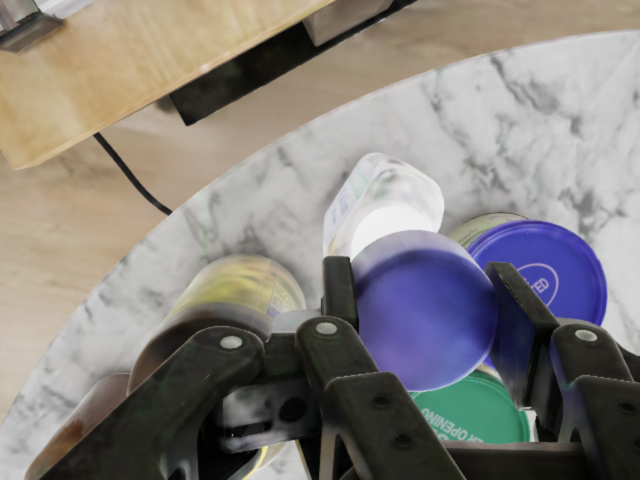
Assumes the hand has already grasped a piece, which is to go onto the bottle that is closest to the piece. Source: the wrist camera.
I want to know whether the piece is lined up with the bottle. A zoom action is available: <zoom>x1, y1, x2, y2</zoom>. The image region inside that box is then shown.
<zoom>230, 110, 550, 430</zoom>
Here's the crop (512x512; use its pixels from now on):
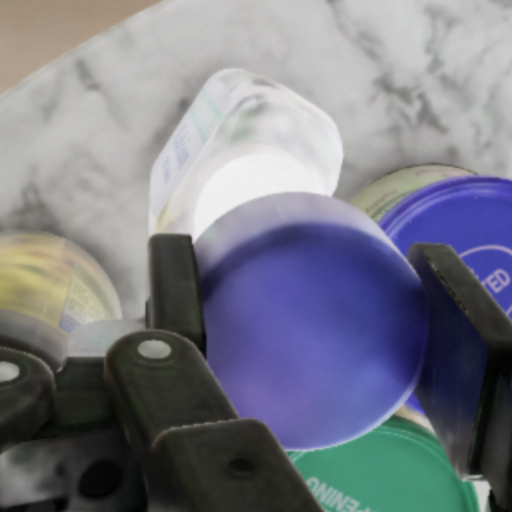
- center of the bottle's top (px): (261, 220)
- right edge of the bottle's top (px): (330, 220)
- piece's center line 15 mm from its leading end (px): (305, 337)
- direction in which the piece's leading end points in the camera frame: [-0.05, -0.31, 0.95]
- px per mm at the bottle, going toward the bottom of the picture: 3.7
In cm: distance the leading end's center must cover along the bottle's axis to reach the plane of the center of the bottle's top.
Can't tell exactly when looking along the axis: roughly 8.60 to 11.30 cm. A side view would help.
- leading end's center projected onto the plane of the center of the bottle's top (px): (236, 194)
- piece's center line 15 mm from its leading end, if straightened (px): (301, 327)
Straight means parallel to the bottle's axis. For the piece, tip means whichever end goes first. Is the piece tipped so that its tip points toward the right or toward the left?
Its tip points toward the left.
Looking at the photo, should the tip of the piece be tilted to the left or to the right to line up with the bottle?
To the right.
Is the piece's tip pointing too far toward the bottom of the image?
No
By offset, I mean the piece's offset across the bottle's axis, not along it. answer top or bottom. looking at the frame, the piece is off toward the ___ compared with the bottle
top
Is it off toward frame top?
Yes
